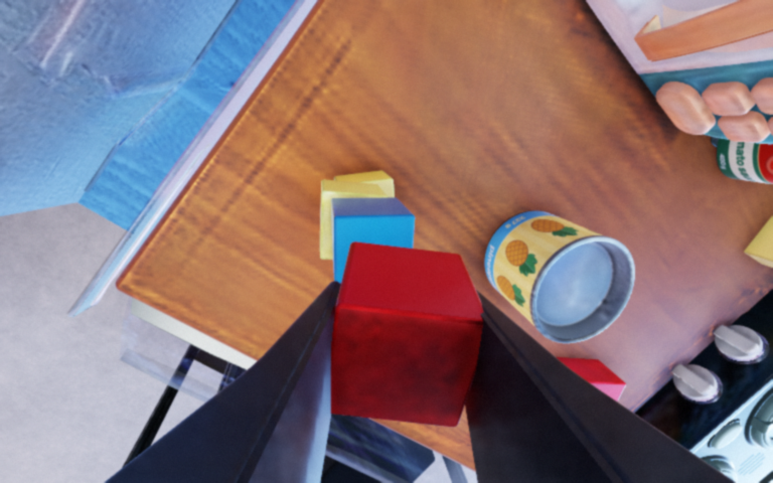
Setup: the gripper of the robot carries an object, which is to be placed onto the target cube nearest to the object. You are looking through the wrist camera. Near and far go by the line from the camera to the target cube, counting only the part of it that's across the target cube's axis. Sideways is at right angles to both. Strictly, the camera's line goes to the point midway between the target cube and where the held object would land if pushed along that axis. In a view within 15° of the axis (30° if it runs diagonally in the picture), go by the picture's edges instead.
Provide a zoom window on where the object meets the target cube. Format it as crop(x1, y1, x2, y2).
crop(260, 130, 530, 400)
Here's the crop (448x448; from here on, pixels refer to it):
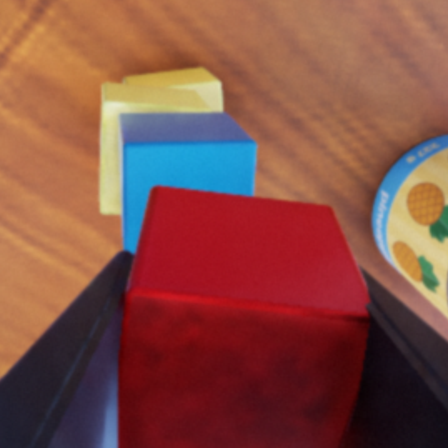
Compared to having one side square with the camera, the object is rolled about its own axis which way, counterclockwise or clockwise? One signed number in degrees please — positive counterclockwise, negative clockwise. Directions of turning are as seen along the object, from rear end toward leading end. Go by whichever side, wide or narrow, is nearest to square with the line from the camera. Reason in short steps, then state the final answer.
Across its leading end, its midline runs from (141,260) to (315,281)
Square to the camera, that would run from (141,275) to (317,266)
So it's rolled about 12° clockwise
Answer: -12
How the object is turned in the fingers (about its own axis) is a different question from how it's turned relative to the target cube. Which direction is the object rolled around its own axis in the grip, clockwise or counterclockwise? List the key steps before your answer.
Across its leading end, its midline runs from (141,260) to (315,281)
Square in the fingers, that would run from (140,267) to (317,273)
So it's rolled about 6° clockwise
Answer: clockwise
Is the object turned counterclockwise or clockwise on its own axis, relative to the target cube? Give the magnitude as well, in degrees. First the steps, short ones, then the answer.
Across its leading end, its midline runs from (141,260) to (315,281)
Matched to the target cube, that would run from (140,268) to (317,273)
So it's rolled about 6° clockwise
Answer: clockwise, 6°
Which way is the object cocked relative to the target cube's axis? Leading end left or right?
right
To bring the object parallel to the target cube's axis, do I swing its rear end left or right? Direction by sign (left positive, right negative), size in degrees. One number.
-12
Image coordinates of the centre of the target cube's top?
(190,206)
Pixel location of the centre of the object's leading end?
(229,270)
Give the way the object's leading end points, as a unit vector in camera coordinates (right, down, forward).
[0.00, -0.42, 0.91]
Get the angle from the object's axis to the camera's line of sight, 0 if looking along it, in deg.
33°
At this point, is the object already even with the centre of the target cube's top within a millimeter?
no
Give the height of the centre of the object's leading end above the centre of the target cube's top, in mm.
30.7 mm
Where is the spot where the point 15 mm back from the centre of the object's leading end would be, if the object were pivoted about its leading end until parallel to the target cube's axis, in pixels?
(252,320)
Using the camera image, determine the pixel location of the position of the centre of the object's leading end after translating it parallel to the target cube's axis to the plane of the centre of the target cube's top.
(198,204)
